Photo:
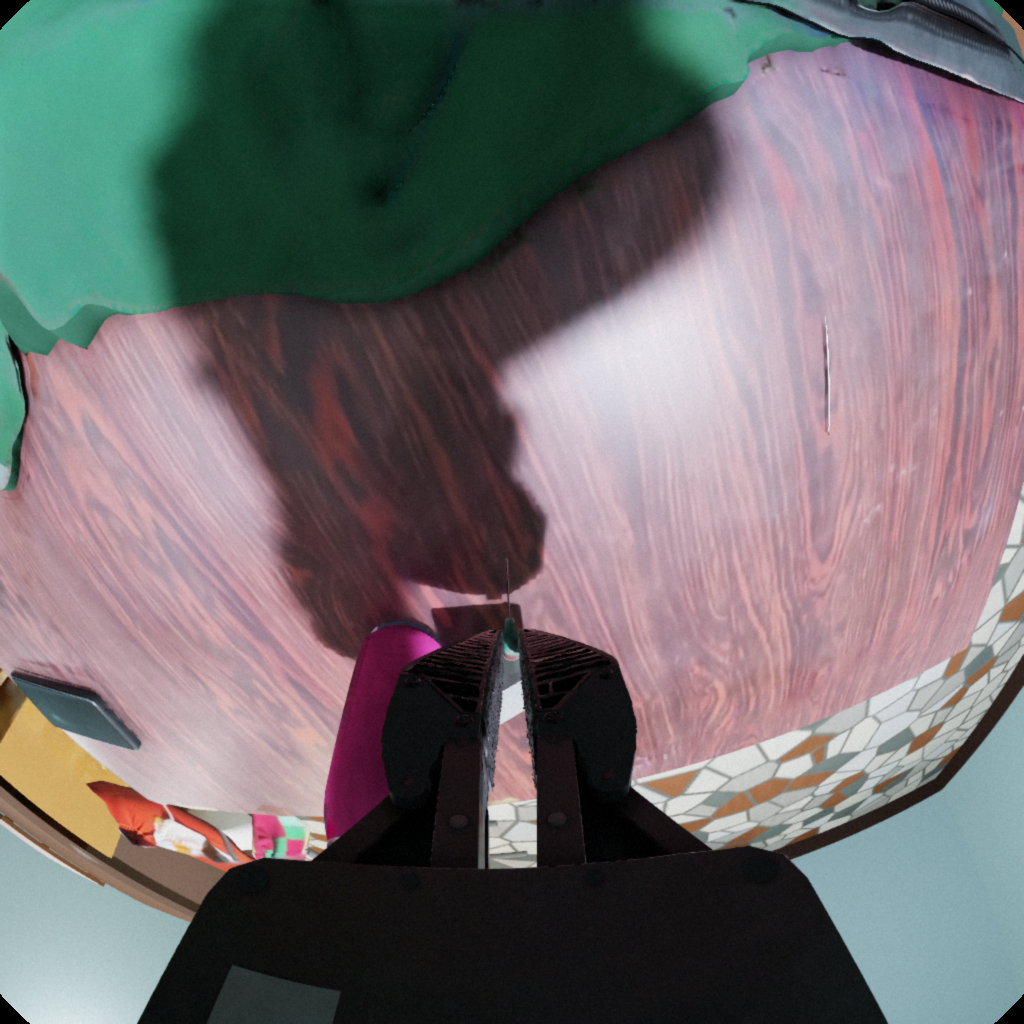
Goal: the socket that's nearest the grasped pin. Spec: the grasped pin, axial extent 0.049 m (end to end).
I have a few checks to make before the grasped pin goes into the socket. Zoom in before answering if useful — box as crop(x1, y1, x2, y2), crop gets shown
crop(450, 600, 560, 710)
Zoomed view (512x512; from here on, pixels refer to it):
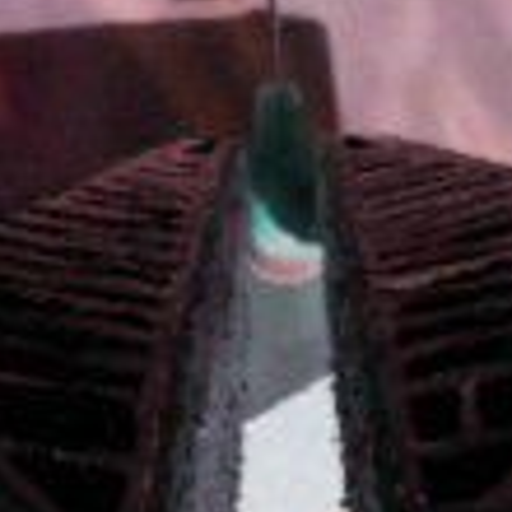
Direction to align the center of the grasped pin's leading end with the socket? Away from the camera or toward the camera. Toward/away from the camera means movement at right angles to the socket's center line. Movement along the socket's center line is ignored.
toward
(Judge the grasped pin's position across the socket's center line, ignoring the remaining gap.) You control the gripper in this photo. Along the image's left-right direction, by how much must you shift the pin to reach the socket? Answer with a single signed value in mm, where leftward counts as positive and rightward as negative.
+1.0 mm
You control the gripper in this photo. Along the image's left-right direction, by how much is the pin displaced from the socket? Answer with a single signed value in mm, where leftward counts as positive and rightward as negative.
-1.0 mm
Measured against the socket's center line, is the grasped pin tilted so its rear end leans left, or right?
right
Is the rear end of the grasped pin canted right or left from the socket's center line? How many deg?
right, 2°
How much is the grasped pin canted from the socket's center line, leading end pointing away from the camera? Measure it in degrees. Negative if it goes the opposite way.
-12
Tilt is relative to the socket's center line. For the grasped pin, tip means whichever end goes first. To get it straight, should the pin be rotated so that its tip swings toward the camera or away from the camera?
Away from the camera
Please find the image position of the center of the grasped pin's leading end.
(288, 251)
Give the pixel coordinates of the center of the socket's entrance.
(281, 297)
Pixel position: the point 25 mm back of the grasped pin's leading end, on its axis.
(274, 47)
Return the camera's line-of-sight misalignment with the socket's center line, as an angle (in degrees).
26°
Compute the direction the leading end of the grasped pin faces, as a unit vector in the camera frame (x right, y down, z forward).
[0.04, 0.82, 0.57]
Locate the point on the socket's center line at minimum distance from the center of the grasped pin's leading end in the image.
(279, 283)
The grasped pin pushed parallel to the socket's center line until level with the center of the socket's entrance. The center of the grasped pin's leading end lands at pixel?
(290, 266)
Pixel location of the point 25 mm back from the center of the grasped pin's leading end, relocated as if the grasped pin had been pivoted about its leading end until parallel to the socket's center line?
(271, 103)
